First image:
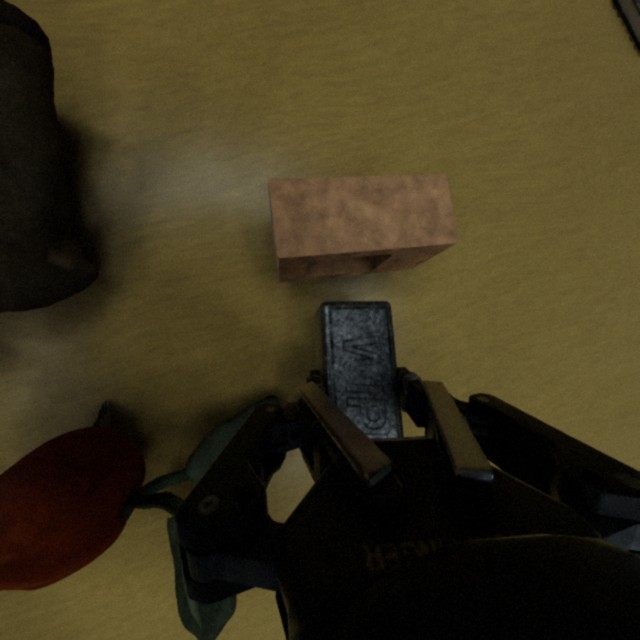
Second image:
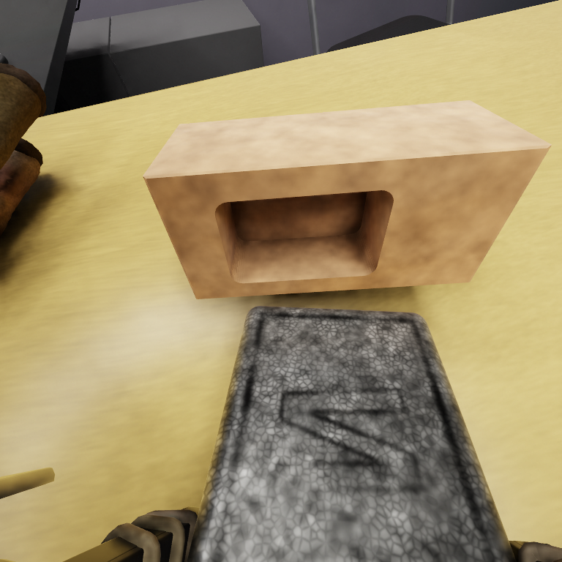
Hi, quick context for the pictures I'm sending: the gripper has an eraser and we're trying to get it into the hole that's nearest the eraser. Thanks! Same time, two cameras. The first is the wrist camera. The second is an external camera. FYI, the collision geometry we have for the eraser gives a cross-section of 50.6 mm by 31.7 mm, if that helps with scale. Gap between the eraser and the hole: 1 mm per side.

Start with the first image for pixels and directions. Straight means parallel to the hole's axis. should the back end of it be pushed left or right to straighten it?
right
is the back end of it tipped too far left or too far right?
left
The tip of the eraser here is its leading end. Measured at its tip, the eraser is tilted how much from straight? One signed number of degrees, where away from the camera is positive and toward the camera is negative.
+5°
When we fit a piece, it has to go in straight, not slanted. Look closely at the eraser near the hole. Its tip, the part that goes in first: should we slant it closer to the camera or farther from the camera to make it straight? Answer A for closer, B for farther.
A
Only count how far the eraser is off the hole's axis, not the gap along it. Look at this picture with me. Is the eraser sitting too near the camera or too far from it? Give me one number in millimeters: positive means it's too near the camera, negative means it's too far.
-21.0 mm
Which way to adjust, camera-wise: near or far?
Near.
